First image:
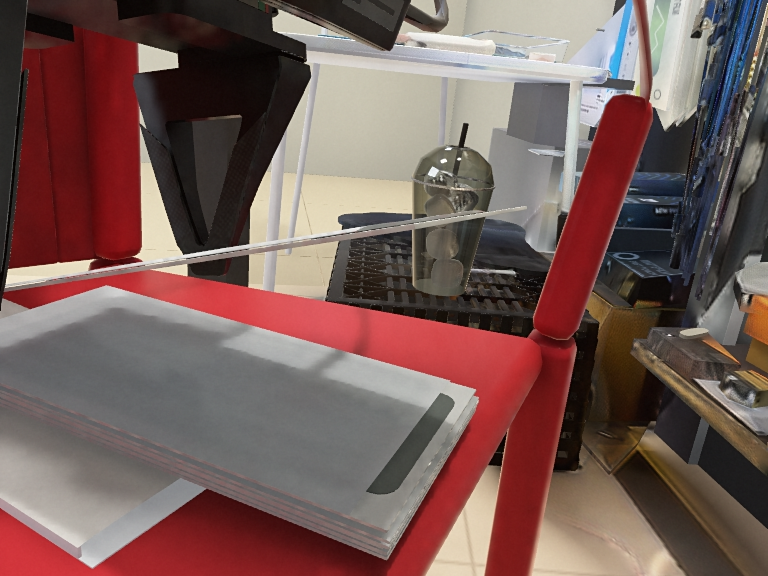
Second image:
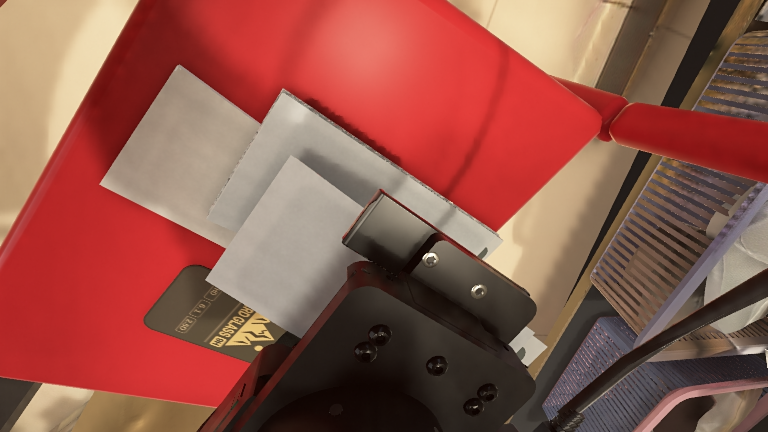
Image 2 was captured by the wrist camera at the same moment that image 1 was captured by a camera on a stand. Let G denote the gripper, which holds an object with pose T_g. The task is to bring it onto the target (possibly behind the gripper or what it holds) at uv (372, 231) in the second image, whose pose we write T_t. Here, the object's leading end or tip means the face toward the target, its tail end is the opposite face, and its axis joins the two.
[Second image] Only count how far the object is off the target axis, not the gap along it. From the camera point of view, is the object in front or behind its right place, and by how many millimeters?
Behind, 24.8 mm
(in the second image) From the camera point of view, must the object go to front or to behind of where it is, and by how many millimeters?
To front, 24.8 mm
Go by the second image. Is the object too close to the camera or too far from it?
Too far
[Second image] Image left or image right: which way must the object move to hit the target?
Image right
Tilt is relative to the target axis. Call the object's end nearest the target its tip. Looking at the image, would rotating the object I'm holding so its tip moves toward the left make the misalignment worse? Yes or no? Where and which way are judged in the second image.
No
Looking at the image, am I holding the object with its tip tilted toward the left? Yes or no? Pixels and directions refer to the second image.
No
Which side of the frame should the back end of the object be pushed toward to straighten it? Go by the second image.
Right
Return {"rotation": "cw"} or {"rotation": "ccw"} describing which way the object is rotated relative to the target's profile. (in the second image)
{"rotation": "cw"}
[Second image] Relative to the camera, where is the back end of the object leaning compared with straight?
Toward the camera
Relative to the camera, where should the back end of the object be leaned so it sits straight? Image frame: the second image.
Away from the camera
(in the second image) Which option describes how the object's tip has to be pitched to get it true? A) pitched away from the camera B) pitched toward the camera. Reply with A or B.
B
